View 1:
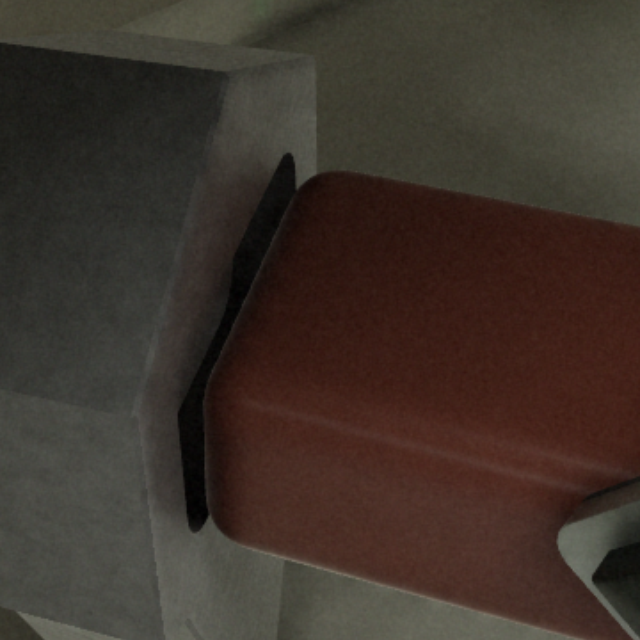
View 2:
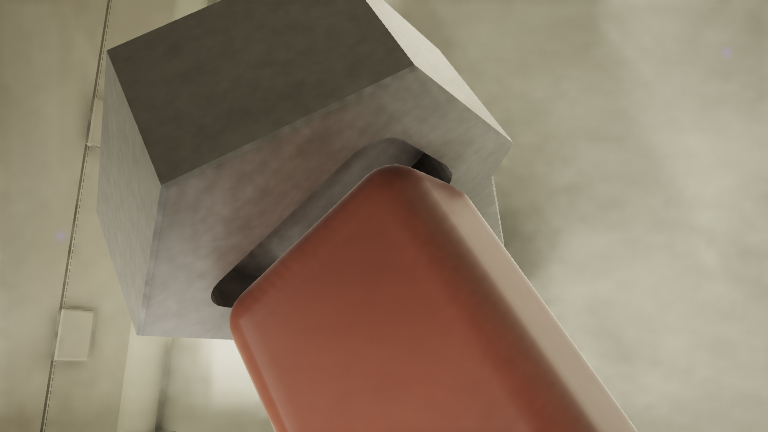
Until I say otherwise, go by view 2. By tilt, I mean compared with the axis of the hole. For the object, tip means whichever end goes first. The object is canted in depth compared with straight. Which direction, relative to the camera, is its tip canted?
Toward the camera

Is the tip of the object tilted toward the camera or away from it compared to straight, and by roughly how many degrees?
Toward the camera, 2.6°

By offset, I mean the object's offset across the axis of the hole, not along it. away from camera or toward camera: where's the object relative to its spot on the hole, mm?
away from camera, 0.6 mm

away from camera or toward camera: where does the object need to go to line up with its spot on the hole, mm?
toward camera, 0.6 mm
